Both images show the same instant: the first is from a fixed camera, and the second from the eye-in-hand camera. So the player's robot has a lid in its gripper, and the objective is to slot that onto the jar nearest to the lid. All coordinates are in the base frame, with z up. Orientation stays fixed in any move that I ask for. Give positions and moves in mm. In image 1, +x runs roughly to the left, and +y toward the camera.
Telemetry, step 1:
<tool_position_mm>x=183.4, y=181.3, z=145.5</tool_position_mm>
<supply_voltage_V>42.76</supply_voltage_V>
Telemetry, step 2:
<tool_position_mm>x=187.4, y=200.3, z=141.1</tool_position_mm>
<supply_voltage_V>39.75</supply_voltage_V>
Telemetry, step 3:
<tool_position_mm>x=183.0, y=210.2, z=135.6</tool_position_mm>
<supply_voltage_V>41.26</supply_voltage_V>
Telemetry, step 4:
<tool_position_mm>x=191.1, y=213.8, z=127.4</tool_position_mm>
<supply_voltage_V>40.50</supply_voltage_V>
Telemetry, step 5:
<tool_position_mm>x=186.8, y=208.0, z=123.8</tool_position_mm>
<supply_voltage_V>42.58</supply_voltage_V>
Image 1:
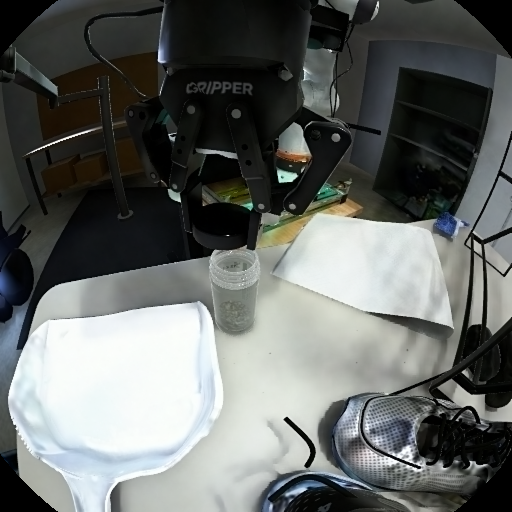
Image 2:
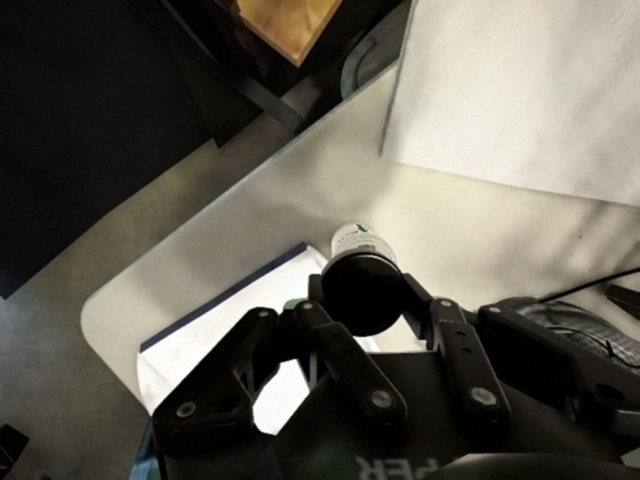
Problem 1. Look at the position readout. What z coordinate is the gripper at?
123.8
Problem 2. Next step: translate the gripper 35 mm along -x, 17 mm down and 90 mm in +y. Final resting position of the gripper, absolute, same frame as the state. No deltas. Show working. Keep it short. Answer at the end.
Now at x=186.8, y=208.0, z=123.8
Move by x=-35.0, y=90.0, z=-17.0
x: 186.8 - 35.0 = 151.8
y: 208.0 + 90.0 = 298.0
z: 123.8 - 17.0 = 106.8
So: x=151.8, y=298.0, z=106.8
